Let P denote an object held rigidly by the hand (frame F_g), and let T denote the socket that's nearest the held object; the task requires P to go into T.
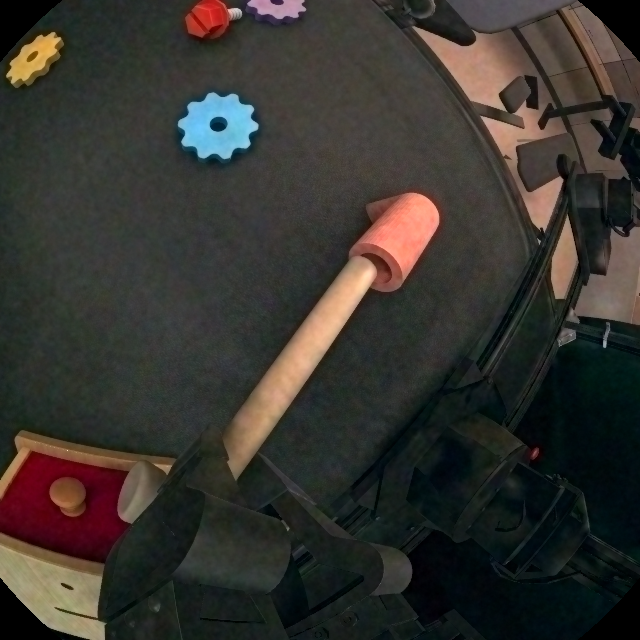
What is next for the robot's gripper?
Tilt the object's rear end 4° to the left and 6° toward the viewer, pivoting on its leading end. Move the object 5.0 mm to the right and 1.6 mm away from the viewer. Then guide it straight in.
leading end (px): (364, 265)
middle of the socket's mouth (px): (374, 268)
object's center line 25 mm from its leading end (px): (339, 302)
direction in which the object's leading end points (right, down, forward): [0.54, -0.77, 0.34]
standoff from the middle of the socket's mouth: 3.6 mm
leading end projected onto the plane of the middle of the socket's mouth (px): (368, 261)
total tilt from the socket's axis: 7°
